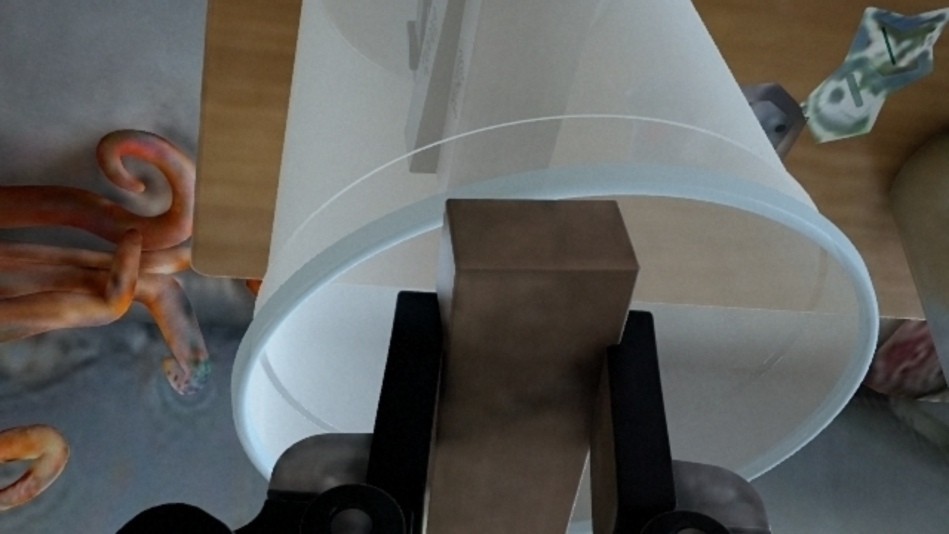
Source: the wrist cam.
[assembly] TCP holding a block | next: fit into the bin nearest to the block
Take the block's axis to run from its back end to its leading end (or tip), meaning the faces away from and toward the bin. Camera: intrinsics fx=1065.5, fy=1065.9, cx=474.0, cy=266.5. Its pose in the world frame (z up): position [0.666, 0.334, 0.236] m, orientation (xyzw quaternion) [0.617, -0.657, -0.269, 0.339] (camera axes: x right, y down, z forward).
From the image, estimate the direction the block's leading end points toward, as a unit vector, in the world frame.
[-0.15, 0.00, -0.99]
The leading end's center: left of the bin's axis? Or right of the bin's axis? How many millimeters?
9.1 mm left
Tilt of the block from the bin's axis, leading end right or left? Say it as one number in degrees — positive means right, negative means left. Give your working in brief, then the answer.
Leading end at [500, 378]
10 mm back along its center line: [508, 426]
If it were straight, that would be at [508, 432]
The difference has a component of 1.5 px right
At about 6.41 px/mm, that's 1.5 / 6.41 = 0.2 mm
Its back end leans asin(0.2 / 10) = 1° that way, so its leading end points left
Answer: -1
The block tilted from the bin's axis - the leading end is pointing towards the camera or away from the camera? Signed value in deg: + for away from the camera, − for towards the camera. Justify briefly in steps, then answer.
Leading end at [500, 378]
10 mm back along its center line: [508, 426]
If it were straight, that would be at [508, 432]
The difference has a component of 4.7 px towards the camera
At about 3.24 px/mm, that's 4.7 / 3.24 = 1.5 mm
Its back end leans asin(1.5 / 10) = 9° that way, so its leading end points away from the camera
Answer: 9
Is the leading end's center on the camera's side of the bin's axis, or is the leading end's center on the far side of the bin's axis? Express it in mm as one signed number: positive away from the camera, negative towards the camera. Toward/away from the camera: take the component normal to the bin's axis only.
-21.4
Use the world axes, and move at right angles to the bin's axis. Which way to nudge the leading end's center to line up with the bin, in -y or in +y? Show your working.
Move right ≈ 9.1 mm, along [0.12, -0.99, 0.00]
Move away from the camera ≈ 21.4 mm, along [-0.99, -0.12, 0.00]
y: 9.1 × -0.99 + 21.4 × -0.12 = -11.6 mm
Answer: -y
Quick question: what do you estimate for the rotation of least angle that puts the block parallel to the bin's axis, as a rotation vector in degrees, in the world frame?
[0, -8, 0]
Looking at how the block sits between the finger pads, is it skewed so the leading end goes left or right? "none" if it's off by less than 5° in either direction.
Left
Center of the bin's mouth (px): [558, 404]
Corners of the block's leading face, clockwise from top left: [445, 196], [618, 198], [540, 512], [410, 516]
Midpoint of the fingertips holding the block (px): [517, 346]
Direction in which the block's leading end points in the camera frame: [-0.12, -0.67, 0.73]
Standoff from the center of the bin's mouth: 6.3 mm
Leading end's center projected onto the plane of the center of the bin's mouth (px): [495, 347]
